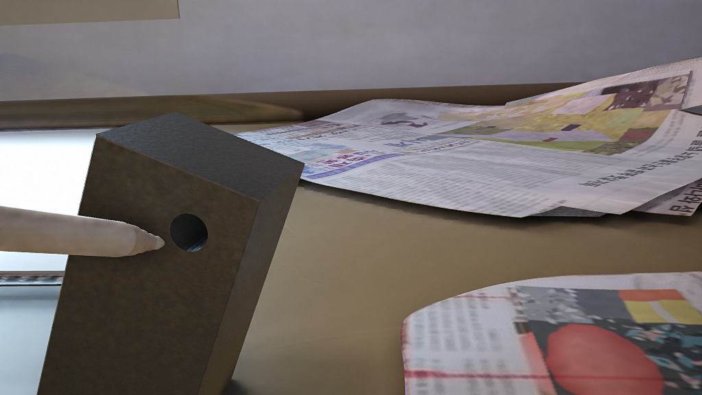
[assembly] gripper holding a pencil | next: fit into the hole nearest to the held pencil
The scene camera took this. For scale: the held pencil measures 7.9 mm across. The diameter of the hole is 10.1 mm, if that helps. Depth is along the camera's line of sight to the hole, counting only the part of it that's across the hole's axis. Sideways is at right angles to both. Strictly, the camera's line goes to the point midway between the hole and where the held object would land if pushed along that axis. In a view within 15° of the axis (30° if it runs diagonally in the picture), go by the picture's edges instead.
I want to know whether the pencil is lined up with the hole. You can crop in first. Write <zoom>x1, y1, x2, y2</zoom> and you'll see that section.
<zoom>50, 210, 230, 390</zoom>
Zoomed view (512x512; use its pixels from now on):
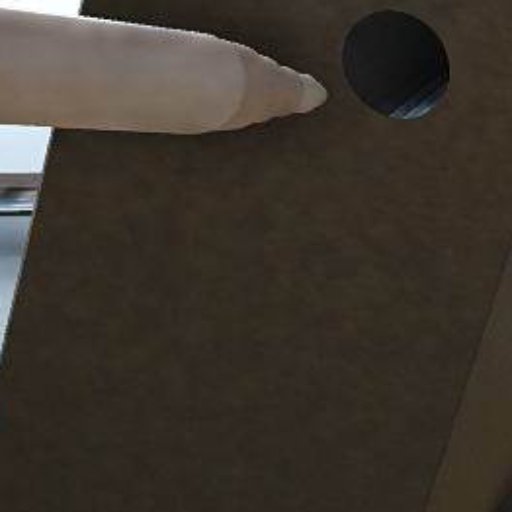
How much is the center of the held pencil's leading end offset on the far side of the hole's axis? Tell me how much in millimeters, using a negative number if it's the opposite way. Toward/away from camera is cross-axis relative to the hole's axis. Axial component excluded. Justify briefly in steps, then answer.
Leading end at [321, 95], hole at [395, 64]
Gap along the axis ≈ 2.5 mm
Pushed straight in, it lands at [334, 86]
Its miss has a component of 62.1 px further from the camera
Scale that way ≈ 9.82 px/mm
Offset = 62.1 / 9.82 = 6.3 mm
Final answer: 6.3
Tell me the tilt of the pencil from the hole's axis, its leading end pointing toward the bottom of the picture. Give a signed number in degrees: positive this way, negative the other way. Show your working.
Leading end at [321, 95]
30 mm back along its center line: [94, 73]
If it were straight, that would be at [129, 230]
The difference has a component of 148.4 px toward the top of the picture
At about 13.97 px/mm, that's 148.4 / 13.97 = 10.6 mm
Its tail end leans asin(10.6 / 30) = 21° that way, so its leading end points toward the bottom of the picture
Final answer: 21
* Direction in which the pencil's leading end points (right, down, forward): [0.25, 0.13, 0.96]
